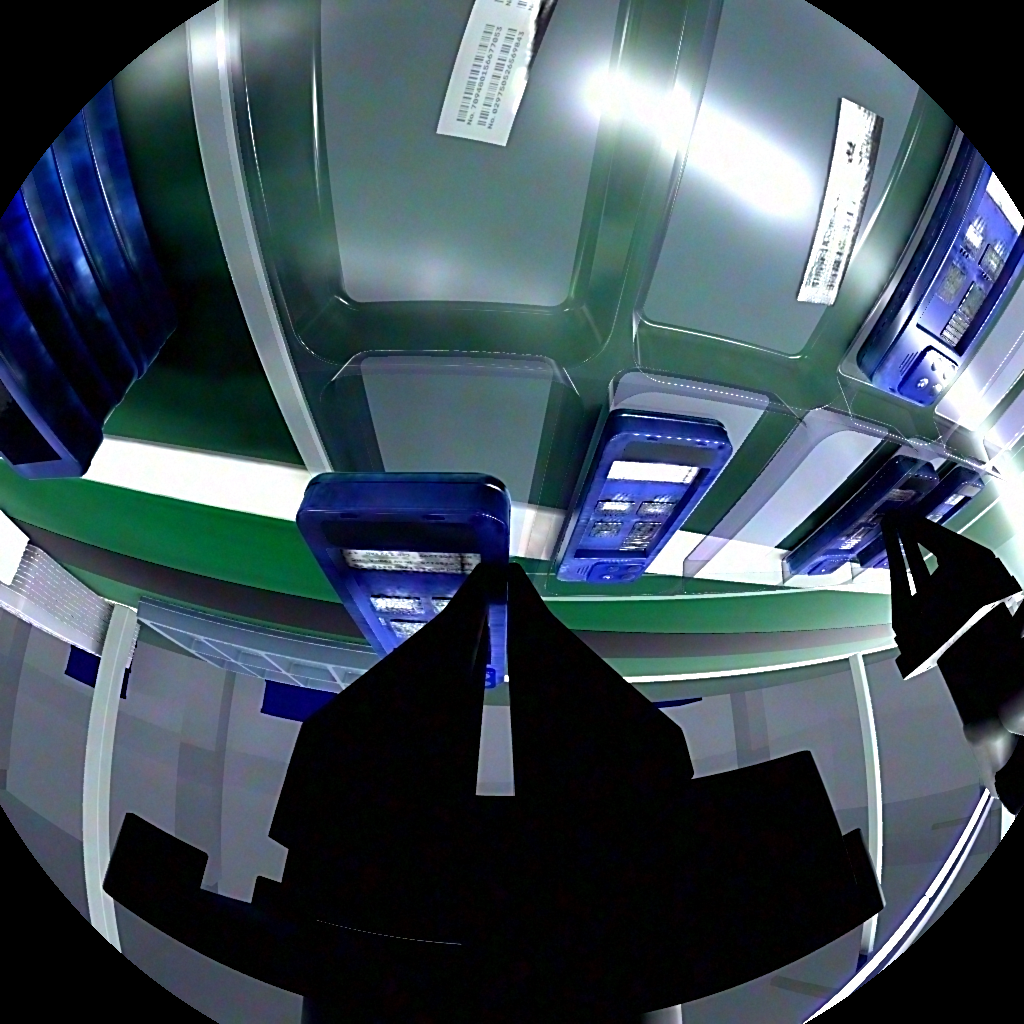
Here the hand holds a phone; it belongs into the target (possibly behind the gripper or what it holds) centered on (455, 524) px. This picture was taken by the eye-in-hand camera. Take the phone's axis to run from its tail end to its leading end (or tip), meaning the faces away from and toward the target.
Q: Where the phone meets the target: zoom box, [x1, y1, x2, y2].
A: [160, 200, 730, 770]
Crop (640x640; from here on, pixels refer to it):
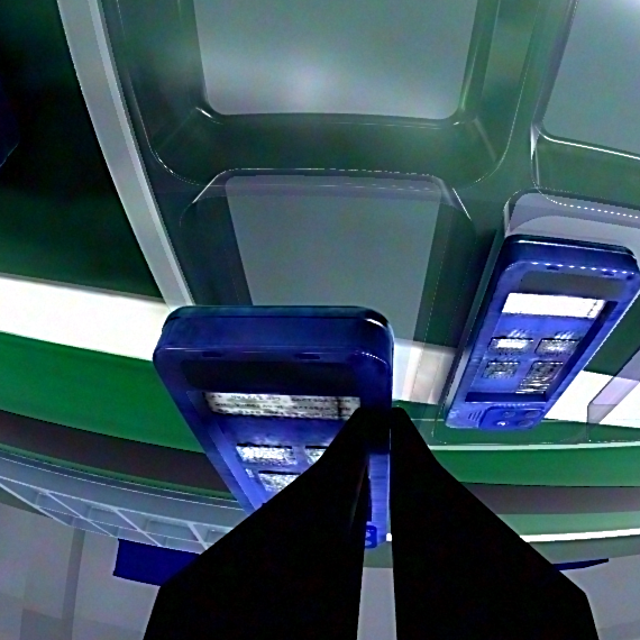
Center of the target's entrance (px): (331, 364)
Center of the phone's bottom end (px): (314, 447)
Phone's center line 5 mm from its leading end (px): (312, 461)
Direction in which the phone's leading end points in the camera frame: [0.00, -0.75, 0.66]
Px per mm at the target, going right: 2.6
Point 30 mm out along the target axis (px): (326, 437)
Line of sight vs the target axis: 59°
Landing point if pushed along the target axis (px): (322, 351)
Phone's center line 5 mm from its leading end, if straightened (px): (313, 462)
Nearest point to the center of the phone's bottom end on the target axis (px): (325, 457)
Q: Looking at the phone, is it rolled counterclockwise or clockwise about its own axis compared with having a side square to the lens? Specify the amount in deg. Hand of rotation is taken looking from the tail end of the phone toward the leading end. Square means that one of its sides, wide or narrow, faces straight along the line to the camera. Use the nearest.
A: Counterclockwise, 10°
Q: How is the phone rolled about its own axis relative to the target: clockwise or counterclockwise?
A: Counterclockwise
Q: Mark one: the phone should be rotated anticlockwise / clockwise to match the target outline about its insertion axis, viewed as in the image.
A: clockwise
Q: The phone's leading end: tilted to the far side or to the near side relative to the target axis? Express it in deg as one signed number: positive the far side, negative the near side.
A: 8
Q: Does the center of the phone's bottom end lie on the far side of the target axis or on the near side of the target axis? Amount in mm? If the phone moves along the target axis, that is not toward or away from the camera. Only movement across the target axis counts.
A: Near side, 8.6 mm
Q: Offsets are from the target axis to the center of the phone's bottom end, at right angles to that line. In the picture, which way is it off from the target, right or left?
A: left
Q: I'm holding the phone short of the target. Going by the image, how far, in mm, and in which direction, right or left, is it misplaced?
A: 3.9 mm, left
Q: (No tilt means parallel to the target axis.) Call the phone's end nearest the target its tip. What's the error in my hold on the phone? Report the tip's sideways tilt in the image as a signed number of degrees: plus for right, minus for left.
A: 2°
